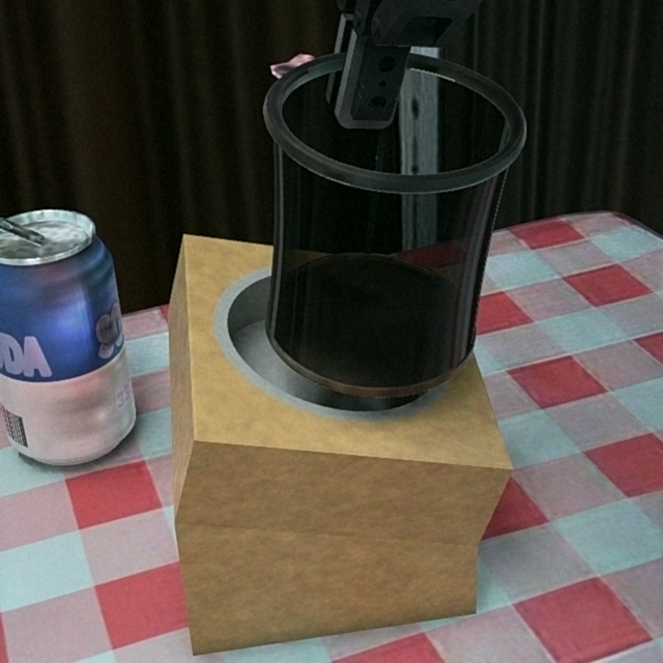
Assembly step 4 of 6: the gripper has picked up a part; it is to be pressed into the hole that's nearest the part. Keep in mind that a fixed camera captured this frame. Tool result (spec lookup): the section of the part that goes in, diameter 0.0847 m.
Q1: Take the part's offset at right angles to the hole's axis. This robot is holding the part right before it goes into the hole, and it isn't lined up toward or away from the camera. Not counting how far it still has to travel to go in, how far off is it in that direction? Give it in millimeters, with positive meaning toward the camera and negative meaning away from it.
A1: +5.1 mm

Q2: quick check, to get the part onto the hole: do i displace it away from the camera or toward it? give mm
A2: away from the camera, 5.1 mm

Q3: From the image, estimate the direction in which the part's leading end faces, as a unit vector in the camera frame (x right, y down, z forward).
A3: [-0.07, 0.76, 0.65]

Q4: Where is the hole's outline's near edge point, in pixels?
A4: [311, 403]

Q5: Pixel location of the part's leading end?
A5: [370, 324]

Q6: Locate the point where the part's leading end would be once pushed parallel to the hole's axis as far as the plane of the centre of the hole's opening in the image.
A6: [360, 353]

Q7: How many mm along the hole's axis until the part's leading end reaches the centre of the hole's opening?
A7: 15.2 mm

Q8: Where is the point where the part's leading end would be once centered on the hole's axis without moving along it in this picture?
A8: [343, 307]

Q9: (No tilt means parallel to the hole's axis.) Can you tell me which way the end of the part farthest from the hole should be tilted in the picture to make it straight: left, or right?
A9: Right

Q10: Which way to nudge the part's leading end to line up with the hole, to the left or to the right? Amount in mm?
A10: 12.3 mm left

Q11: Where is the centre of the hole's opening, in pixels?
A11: [334, 337]

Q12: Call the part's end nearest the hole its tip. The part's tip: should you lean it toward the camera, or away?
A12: toward

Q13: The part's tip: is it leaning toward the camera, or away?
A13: away

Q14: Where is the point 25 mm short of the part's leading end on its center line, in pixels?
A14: [376, 274]
